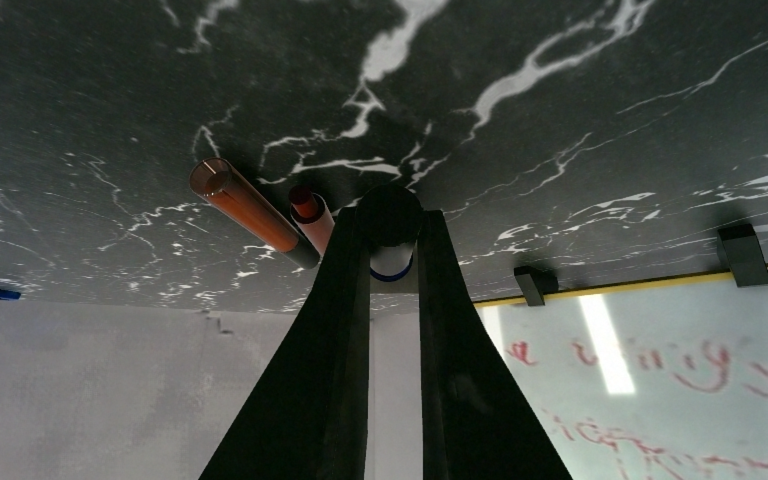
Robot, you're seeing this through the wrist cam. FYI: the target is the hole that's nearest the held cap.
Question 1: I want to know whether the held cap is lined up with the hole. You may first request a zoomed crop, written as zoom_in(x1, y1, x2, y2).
zoom_in(350, 200, 470, 320)
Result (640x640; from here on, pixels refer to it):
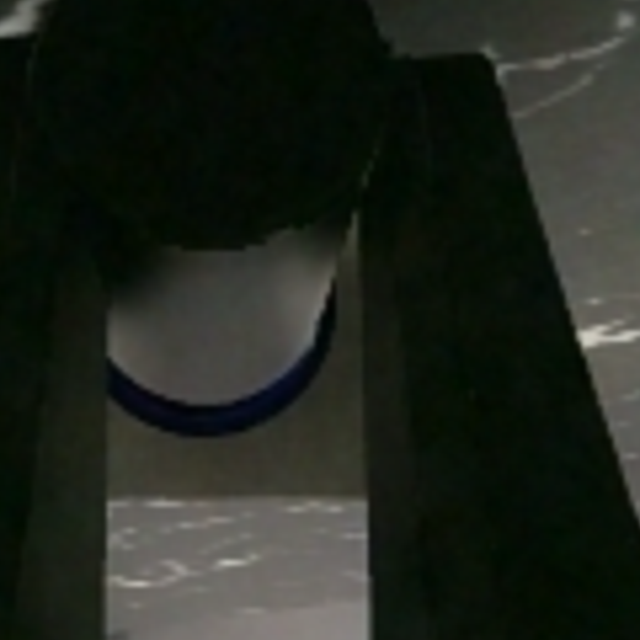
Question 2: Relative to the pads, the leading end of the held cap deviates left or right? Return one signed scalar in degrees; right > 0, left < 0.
-2
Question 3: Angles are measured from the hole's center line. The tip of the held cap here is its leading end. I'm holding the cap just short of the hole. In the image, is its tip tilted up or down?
Down
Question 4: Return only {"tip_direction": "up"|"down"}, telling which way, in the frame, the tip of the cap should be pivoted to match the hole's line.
{"tip_direction": "up"}
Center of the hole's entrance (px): (203, 303)
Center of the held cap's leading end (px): (204, 291)
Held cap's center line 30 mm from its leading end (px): (209, 144)
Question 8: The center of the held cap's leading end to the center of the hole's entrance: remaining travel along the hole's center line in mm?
Can't tell exactly when looking along the axis: roughly 8 to 21 mm. A side view would help.
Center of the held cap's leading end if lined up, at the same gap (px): (206, 290)
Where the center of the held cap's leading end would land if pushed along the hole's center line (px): (202, 304)
